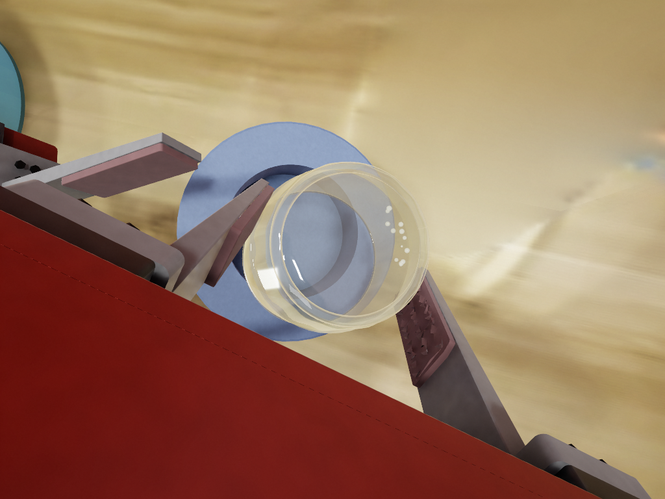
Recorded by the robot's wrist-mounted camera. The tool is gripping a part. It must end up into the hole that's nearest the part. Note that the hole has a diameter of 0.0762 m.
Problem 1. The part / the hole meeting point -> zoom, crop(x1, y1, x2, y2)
crop(100, 100, 420, 420)
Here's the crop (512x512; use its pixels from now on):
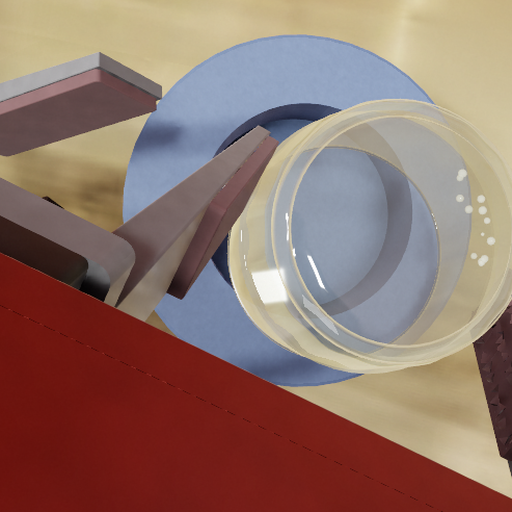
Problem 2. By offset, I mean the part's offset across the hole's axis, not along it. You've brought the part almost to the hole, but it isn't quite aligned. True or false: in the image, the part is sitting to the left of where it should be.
False
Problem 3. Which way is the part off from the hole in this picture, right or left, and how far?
Right, 8 mm
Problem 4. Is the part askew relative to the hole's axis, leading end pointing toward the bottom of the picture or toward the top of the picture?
Down
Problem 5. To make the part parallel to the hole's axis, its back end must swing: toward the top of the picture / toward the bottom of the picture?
Down
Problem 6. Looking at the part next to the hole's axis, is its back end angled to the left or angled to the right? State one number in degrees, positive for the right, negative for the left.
-2
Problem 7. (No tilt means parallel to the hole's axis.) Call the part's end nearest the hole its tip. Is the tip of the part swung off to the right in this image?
Yes.
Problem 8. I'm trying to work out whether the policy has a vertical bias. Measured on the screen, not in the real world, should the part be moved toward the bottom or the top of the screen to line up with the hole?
Top
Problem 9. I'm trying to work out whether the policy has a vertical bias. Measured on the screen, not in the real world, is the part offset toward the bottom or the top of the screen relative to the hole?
Bottom
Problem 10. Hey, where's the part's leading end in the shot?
(338, 251)
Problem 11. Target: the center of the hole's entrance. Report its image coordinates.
(310, 211)
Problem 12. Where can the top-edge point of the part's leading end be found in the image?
(336, 145)
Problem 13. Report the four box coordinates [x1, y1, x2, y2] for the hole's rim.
[200, 103, 411, 318]
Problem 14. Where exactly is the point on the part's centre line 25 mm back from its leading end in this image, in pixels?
(352, 247)
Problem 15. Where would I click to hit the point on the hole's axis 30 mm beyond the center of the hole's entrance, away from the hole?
(326, 207)
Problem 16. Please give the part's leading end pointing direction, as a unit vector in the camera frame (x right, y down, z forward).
[-0.23, 0.08, 0.97]
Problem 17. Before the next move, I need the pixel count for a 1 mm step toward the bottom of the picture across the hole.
2.8
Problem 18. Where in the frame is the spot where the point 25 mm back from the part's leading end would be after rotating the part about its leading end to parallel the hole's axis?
(355, 254)
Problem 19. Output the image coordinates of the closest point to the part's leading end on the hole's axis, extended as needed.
(315, 210)
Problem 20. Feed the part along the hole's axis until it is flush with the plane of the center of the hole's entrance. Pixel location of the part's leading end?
(332, 250)
